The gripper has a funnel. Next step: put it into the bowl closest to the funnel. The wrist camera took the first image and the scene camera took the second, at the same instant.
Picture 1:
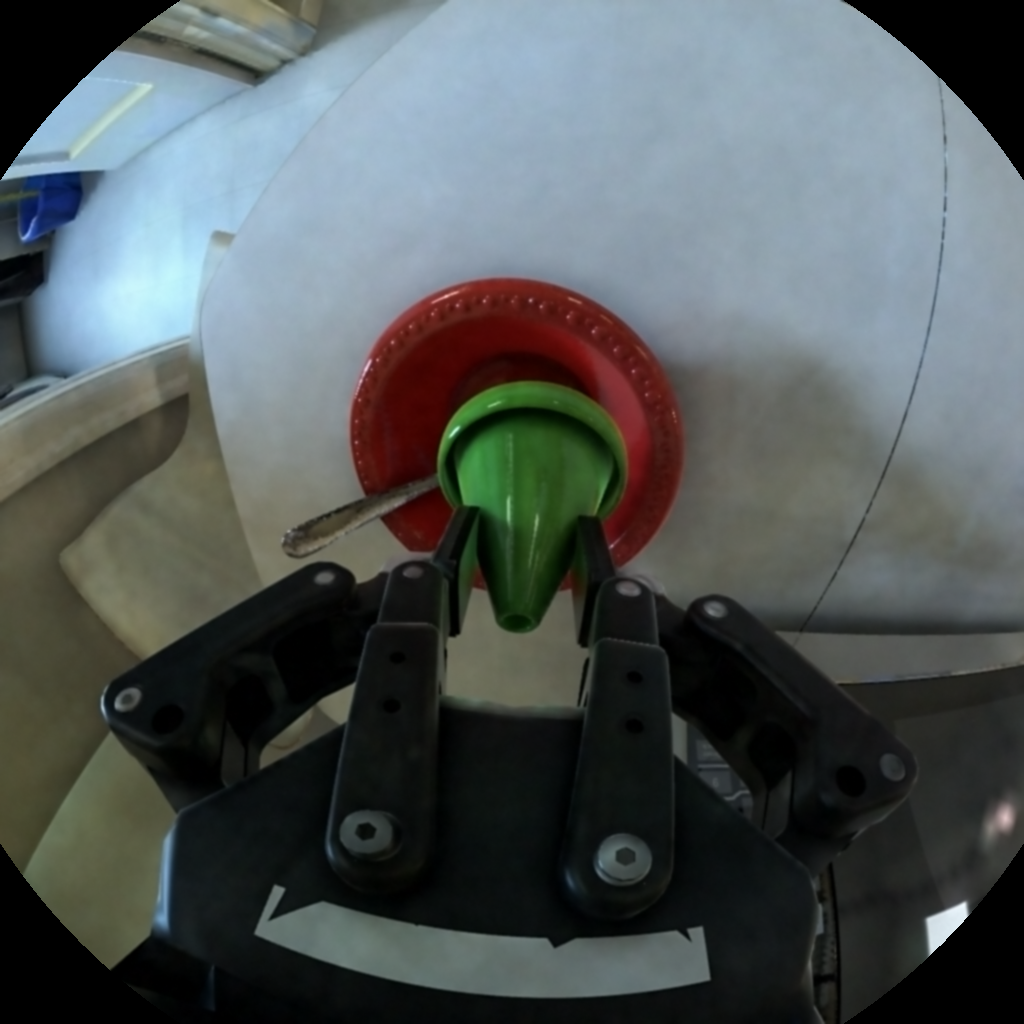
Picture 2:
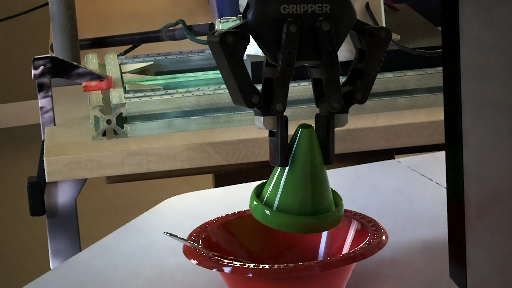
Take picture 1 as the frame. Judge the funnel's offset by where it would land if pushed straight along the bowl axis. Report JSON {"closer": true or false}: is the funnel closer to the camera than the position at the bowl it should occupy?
{"closer": true}
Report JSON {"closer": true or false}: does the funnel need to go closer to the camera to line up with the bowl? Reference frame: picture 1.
{"closer": false}
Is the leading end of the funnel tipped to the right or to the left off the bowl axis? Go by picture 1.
left
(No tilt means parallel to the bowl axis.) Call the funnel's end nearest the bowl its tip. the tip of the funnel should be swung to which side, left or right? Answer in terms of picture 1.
right
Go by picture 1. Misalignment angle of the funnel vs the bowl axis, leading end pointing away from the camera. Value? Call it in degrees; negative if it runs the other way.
-10
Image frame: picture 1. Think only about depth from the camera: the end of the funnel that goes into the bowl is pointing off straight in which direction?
Toward the camera
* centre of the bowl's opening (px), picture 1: (503, 467)
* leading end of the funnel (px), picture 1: (533, 462)
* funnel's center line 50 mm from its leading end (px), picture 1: (524, 566)
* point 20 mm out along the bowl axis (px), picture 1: (493, 489)
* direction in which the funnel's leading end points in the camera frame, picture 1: [0.09, -0.70, 0.71]
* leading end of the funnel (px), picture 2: (295, 212)
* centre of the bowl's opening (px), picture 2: (284, 234)
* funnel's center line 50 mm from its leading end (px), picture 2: (303, 151)
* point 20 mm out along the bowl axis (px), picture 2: (283, 208)
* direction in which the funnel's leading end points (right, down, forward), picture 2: [-0.10, 0.90, 0.42]
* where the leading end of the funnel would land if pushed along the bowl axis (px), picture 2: (296, 227)
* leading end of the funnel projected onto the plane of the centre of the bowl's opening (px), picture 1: (537, 450)
